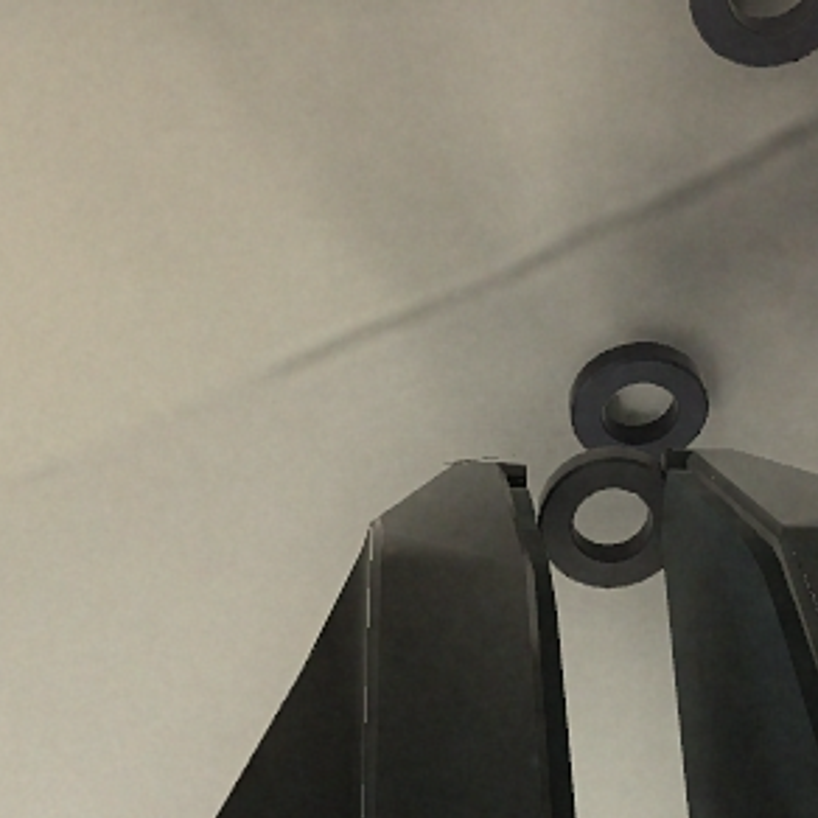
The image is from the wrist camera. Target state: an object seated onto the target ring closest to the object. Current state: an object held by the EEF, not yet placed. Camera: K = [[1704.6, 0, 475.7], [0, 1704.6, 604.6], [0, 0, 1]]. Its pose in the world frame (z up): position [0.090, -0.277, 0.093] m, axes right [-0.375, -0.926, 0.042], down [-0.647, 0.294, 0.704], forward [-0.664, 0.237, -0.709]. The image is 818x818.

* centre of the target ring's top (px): [639, 414]
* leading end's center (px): [609, 510]
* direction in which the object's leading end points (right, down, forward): [-0.02, -0.51, 0.86]
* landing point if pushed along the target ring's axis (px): [596, 423]

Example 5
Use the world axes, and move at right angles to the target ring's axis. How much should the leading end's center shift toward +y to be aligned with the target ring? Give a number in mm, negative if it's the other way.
-2.9

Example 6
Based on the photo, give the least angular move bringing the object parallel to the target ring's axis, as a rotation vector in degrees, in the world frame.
[-4, -14, 0]

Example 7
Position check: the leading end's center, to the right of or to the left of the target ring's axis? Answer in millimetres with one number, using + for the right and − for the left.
-3.0

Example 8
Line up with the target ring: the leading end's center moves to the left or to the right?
right

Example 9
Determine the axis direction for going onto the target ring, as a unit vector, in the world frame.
[0.00, 0.00, -1.00]

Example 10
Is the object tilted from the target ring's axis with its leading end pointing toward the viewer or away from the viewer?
away

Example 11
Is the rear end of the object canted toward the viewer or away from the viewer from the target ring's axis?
toward

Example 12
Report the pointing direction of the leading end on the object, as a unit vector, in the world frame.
[-0.23, 0.07, -0.97]
